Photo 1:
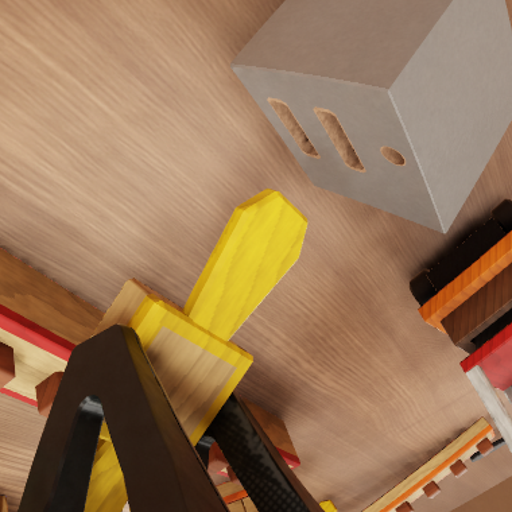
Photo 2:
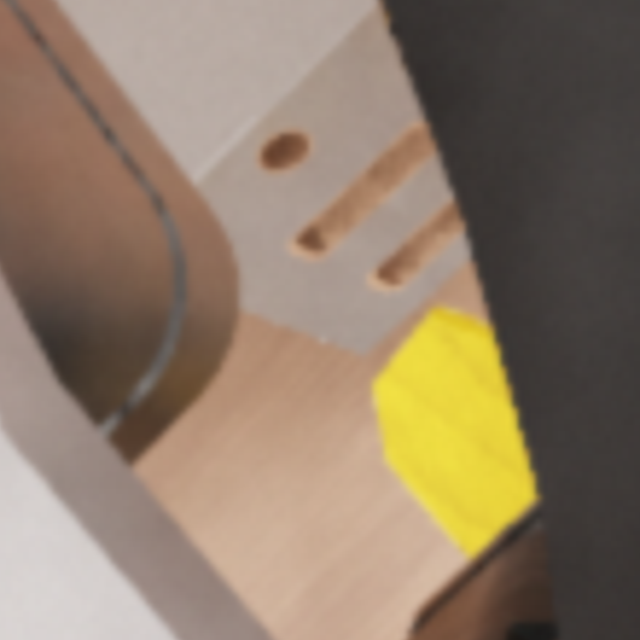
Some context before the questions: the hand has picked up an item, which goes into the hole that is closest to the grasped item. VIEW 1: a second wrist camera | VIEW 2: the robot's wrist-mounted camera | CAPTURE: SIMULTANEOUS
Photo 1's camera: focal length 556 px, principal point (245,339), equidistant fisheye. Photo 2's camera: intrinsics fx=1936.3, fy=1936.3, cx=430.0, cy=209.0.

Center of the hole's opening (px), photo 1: (340,141)
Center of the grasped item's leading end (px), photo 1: (289,203)
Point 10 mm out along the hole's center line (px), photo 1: (318,173)
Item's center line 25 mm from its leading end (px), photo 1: (224,298)
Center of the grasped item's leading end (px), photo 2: (412,345)
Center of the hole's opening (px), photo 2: (367,191)
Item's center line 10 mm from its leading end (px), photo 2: (457,412)
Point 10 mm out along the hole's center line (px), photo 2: (402,254)
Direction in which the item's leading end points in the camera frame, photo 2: [-0.48, -0.67, 0.57]
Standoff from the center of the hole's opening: 21.2 mm
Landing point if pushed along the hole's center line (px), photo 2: (339,208)
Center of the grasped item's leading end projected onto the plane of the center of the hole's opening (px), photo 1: (340,132)
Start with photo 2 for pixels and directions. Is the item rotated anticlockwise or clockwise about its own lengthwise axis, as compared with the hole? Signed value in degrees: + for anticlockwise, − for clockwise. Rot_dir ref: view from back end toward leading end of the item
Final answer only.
9
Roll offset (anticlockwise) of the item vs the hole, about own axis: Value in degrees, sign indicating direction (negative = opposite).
9
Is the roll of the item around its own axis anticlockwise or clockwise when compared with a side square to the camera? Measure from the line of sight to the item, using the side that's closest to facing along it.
Anticlockwise
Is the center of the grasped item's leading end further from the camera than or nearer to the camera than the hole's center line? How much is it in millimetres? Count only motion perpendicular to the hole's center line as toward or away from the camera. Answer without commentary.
0.1 mm further
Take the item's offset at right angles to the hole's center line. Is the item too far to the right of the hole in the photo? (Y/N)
N
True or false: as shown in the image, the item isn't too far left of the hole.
False
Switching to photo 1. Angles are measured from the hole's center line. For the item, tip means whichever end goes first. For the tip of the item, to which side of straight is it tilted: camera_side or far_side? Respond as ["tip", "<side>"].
["tip", "camera_side"]
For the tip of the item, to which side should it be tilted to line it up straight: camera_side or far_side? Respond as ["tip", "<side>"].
["tip", "far_side"]
